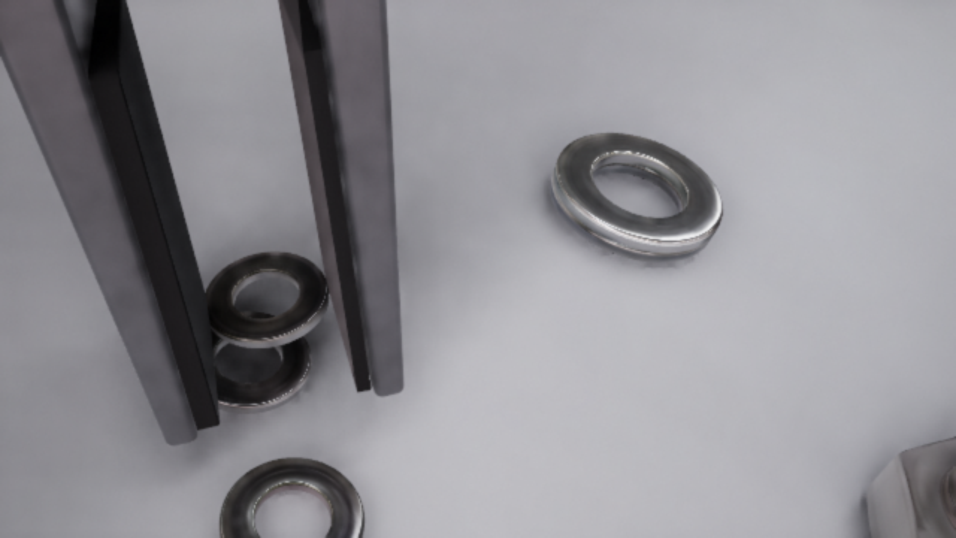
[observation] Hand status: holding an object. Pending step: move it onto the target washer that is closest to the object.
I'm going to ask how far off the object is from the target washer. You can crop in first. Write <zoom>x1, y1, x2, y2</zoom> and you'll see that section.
<zoom>140, 200, 400, 460</zoom>
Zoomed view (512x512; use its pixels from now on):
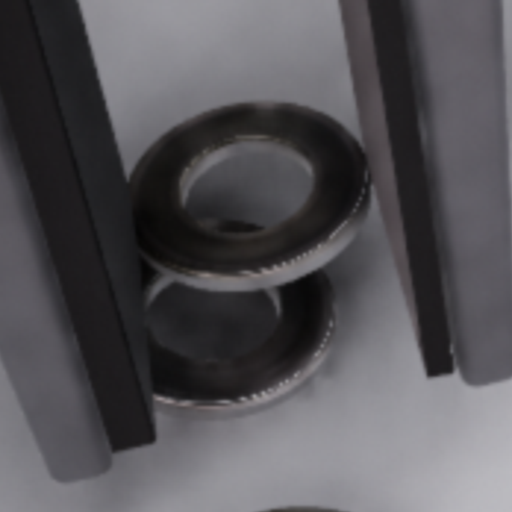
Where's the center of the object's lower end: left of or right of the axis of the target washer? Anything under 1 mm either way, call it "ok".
right
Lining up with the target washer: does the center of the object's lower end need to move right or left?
left
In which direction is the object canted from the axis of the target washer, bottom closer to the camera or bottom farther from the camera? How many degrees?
0 deg
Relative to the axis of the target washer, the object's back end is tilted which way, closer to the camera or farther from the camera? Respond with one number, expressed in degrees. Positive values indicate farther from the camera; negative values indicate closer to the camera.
0
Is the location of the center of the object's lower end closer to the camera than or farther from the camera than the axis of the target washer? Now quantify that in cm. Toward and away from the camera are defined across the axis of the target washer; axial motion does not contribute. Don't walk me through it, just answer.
0.78 cm farther
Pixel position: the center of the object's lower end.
[251, 199]
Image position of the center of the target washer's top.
[213, 306]
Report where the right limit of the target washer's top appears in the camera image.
[339, 310]
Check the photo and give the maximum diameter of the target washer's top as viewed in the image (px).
254
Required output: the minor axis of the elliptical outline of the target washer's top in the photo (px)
190
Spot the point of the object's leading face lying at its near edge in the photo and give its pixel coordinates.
[247, 292]
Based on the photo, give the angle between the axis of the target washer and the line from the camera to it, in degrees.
40
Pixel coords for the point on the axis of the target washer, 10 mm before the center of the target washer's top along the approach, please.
[217, 221]
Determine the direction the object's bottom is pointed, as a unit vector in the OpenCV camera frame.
[-0.01, 0.70, 0.71]
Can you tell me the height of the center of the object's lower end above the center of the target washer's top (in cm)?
0.43
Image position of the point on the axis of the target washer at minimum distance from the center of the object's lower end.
[214, 270]
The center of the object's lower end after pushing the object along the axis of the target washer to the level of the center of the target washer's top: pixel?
[248, 235]
